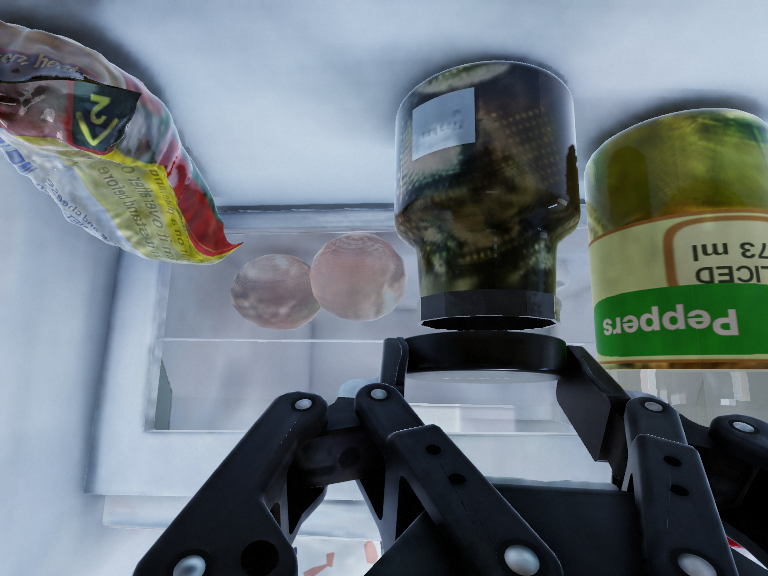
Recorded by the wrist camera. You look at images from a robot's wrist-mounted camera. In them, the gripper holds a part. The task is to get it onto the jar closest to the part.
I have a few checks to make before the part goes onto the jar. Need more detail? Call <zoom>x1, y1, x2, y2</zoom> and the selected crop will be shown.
<zoom>330, 220, 590, 480</zoom>
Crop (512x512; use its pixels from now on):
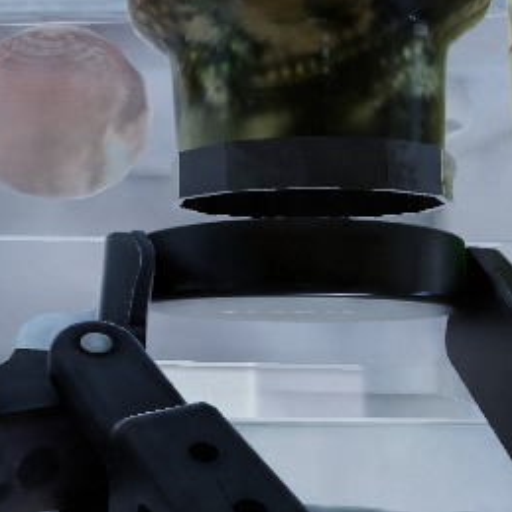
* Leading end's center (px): (293, 245)
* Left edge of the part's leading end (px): (135, 246)
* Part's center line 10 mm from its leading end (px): (294, 300)
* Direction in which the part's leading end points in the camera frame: [0.03, -0.96, 0.27]
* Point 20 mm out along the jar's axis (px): (310, 312)
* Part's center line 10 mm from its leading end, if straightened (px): (294, 300)
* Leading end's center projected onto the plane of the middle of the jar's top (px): (292, 202)

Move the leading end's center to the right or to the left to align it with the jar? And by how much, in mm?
Right, 2.8 mm

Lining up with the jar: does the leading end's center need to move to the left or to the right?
Right

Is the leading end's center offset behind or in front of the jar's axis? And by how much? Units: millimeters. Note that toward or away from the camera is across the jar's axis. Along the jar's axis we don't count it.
Unclear from this view: somewhere between 12.0 mm in front and 2.0 mm behind. I'd look again from closer, or from another side.

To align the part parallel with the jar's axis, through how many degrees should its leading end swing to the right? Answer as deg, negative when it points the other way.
0

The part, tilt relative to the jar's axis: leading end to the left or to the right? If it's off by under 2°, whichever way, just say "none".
none

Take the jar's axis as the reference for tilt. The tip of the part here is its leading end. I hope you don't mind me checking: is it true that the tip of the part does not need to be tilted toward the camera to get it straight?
No

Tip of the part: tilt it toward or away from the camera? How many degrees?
Toward, 4°
